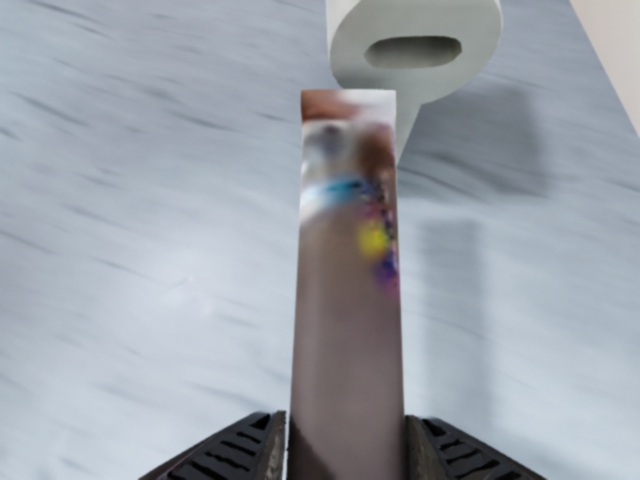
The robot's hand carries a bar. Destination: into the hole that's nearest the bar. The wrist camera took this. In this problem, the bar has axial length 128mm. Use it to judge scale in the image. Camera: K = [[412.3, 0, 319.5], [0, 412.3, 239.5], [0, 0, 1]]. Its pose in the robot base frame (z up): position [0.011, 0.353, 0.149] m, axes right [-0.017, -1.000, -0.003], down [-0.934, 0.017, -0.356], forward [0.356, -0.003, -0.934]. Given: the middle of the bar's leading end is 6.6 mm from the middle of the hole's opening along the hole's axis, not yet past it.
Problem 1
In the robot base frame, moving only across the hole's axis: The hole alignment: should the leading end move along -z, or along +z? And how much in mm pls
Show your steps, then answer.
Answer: Move right ≈ 15.5 mm, along [0.01, -0.98, 0.20]
Move to the far side ≈ -1.0 mm, along [0.00, -0.20, -0.98]
z: 15.5 × 0.2 + -1.0 × -0.98 = 4.1 mm
=> 4.1 mm +z

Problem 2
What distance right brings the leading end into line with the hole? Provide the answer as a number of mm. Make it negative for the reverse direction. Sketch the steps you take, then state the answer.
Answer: Leading end at (348, 89), hole at (412, 53)
Gap along the axis ≈ 6.6 mm
Pushed straight in, it lands at (346, 67)
Its miss has a component of 66.8 px left
Scale that way ≈ 4.32 px/mm
Offset = 66.8 / 4.32 = 15.5 mm
=> 15.5

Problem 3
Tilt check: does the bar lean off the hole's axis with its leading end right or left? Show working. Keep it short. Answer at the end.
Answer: Leading end at (348, 89)
50 mm back along its center line: (346, 301)
If it were straight, that would be at (361, 299)
The difference has a component of 15.7 px left
At about 5.13 px/mm, that's 15.7 / 5.13 = 3.1 mm
Its rear end leans asin(3.1 / 50) = 4° that way, so its leading end points right
=> right

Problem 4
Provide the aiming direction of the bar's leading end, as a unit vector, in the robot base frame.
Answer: [1.00, -0.05, 0.04]

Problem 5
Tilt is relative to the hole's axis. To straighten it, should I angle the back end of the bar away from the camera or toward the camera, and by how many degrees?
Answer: Toward the camera, 2 degrees

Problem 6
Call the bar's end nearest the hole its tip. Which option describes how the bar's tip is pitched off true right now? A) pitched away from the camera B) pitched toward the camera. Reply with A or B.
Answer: B

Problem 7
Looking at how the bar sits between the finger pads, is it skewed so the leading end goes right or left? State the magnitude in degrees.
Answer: 0°

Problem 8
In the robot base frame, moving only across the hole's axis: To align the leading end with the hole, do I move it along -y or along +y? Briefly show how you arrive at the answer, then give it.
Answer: Move right ≈ 15.5 mm, along [0.01, -0.98, 0.20]
Move to the far side ≈ -1.0 mm, along [0.00, -0.20, -0.98]
y: 15.5 × -0.98 + -1.0 × -0.2 = -15.0 mm
=> -y

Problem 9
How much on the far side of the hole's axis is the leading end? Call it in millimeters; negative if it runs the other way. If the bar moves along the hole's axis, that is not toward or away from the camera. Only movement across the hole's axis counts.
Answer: 1.0

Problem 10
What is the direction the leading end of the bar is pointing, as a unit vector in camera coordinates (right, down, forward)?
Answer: [0.03, -0.95, 0.32]

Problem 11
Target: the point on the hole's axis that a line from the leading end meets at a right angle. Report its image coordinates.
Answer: (415, 75)
